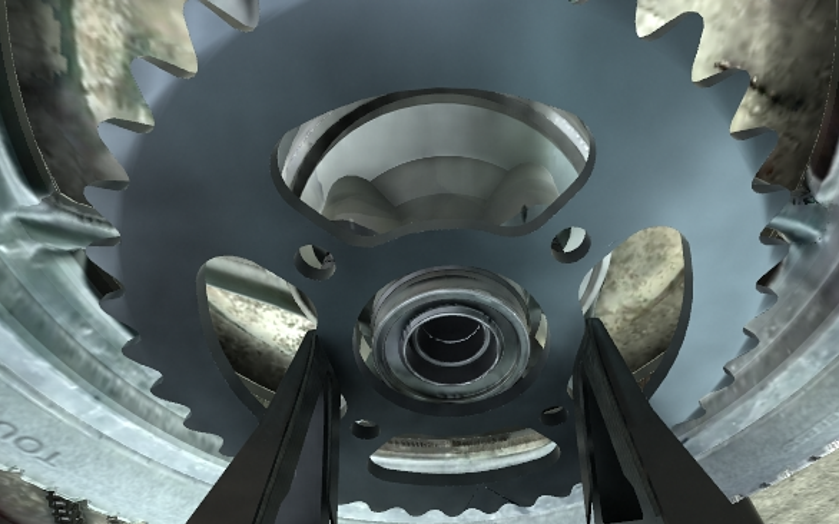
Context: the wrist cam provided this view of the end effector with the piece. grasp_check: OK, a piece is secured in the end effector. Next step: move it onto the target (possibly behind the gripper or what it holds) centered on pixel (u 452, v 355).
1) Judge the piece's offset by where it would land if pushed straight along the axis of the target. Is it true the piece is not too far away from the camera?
Yes
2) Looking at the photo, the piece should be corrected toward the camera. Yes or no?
No
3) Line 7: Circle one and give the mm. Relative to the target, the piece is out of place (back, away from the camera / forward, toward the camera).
Forward, toward the camera, 14 mm
